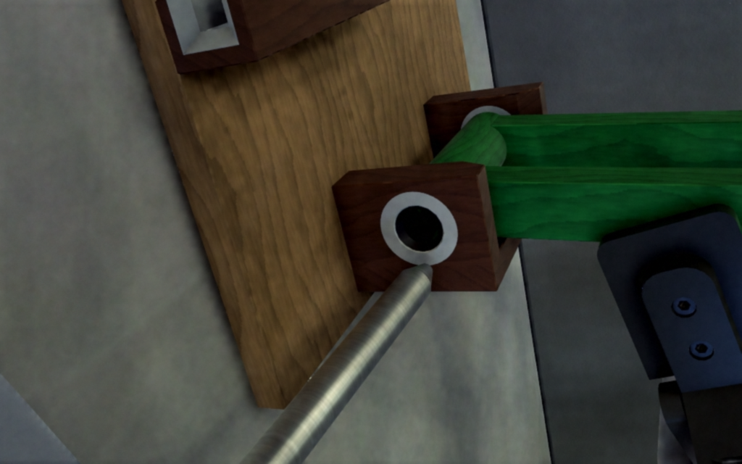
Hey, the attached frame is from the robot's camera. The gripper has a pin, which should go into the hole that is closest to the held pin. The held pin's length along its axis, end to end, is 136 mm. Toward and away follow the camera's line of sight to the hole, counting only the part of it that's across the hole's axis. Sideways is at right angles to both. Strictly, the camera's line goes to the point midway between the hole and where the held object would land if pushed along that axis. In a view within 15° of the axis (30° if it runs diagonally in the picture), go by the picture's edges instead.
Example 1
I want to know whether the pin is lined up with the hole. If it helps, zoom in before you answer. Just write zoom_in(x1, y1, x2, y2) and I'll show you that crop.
zoom_in(340, 160, 510, 330)
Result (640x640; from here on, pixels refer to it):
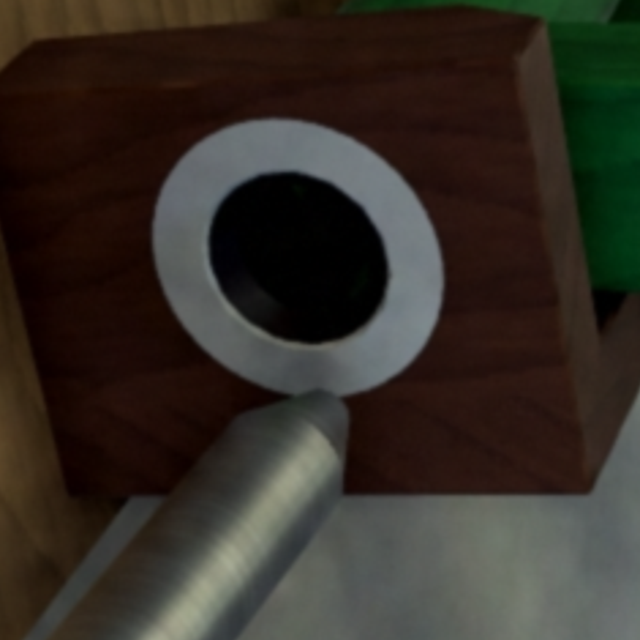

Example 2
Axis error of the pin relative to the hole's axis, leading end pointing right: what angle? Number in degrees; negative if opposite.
+3

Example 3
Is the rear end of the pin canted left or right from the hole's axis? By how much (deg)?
Left, 3°

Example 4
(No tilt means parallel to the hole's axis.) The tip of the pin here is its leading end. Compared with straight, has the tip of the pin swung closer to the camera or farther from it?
closer

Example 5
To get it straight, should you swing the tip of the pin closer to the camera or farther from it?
farther

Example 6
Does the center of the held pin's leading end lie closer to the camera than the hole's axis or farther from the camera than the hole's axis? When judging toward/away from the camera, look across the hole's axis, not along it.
Farther

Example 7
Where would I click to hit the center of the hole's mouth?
[296, 259]

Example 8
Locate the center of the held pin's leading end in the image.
[326, 410]

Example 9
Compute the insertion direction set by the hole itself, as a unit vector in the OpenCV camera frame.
[0.38, -0.43, 0.82]

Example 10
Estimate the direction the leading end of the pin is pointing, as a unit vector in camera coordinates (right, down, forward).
[0.45, -0.44, 0.78]

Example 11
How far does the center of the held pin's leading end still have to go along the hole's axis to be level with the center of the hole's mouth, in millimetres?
3.2 mm
